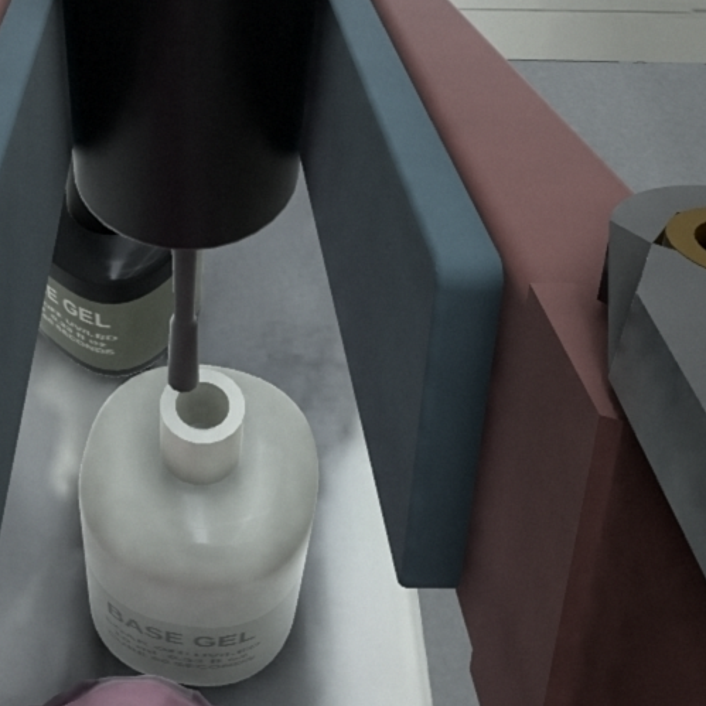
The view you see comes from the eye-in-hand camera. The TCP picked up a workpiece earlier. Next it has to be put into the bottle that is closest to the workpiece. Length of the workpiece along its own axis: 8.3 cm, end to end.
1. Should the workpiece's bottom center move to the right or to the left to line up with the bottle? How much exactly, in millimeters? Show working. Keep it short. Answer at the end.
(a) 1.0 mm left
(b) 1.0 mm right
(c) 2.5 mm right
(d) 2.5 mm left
Bottom at (183, 378), bottle at (202, 405)
Gap along the axis ≈ 11.2 mm
Pushed straight in, it lands at (182, 426)
Its miss has a component of 19.6 px to the left
Scale that way ≈ 7.7 px/mm
Offset = 19.6 / 7.7 = 2.5 mm
So: c
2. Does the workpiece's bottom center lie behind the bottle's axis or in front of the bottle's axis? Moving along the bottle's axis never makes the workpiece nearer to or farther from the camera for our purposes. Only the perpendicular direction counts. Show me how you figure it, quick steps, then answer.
Bottom at (183, 378), bottle at (202, 405)
Gap along the axis ≈ 11.2 mm
Pushed straight in, it lands at (182, 426)
Its miss has a component of 22.3 px toward the viewer
Scale that way ≈ 6.77 px/mm
Offset = 22.3 / 6.77 = 3.3 mm
So: In front
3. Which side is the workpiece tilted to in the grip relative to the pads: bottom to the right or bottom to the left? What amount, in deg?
1 degree right
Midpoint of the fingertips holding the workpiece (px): (187, 44)
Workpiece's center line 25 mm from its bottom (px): (185, 249)
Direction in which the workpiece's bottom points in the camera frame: [0.00, 0.70, 0.71]
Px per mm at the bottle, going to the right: 7.6
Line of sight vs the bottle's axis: 32 degrees
